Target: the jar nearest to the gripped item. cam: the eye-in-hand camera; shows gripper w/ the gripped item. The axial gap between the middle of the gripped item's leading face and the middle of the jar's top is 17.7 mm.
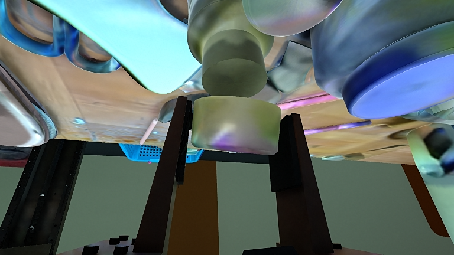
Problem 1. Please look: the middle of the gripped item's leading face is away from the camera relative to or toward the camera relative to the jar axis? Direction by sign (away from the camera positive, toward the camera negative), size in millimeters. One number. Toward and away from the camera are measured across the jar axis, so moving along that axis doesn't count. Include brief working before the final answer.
Leading end at [237, 108], jar at [234, 82]
Gap along the axis ≈ 17.7 mm
Pushed straight on, it lands at [234, 82]
Its miss has a component of 0.1 px toward the camera
Scale that way ≈ 1.08 px/mm
Offset = 0.1 / 1.08 = 0.1 mm
Final answer: -0.1

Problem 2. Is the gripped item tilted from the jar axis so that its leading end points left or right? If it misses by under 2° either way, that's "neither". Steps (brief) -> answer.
Leading end at [237, 108]
20 mm back along its center line: [233, 145]
If it were straight, that would be at [240, 143]
The difference has a component of 7.3 px left
At about 1.93 px/mm, that's 7.3 / 1.93 = 3.8 mm
Its tail end leans asin(3.8 / 20) = 11° that way, so its leading end points right
Final answer: right

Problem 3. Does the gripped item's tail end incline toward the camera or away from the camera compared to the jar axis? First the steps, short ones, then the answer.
If it were straight, the gripped item would be seen about 60° from end-on
It's seen about 78° from end-on
Its tail end leans 78 - 60 = 18° away from the camera, so its leading end points toward the camera
Final answer: away
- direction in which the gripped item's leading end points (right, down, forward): [0.10, -0.99, 0.10]
